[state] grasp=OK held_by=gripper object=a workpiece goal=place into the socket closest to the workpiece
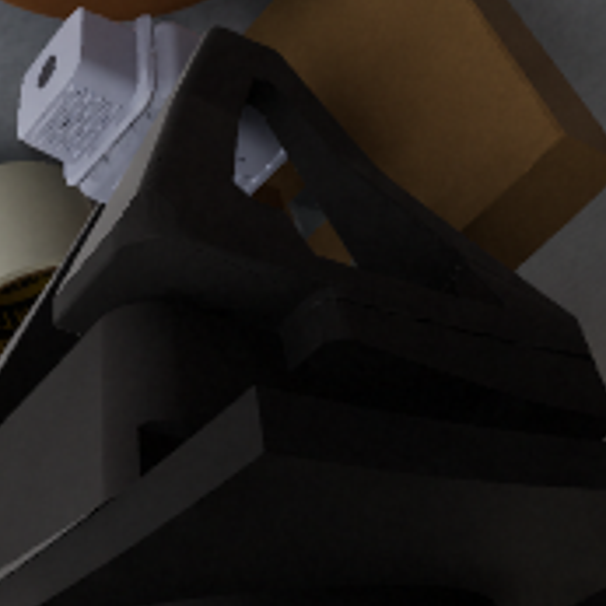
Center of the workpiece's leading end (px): (301, 183)
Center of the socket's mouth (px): (327, 192)
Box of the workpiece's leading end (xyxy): [276, 148, 328, 217]
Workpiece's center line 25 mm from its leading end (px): (192, 137)
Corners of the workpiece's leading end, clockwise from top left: (276, 193), (322, 148), (328, 172), (280, 217)
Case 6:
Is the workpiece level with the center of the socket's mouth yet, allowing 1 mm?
No
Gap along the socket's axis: 6 mm
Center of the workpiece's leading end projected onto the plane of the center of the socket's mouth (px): (325, 192)
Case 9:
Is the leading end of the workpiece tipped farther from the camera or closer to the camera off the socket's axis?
Closer
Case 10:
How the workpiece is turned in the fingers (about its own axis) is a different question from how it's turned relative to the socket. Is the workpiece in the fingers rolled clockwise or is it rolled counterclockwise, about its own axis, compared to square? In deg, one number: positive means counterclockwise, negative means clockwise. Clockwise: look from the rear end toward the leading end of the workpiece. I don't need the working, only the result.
-1
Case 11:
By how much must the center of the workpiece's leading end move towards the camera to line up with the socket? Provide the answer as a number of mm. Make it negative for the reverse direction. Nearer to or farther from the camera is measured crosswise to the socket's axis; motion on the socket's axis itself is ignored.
0
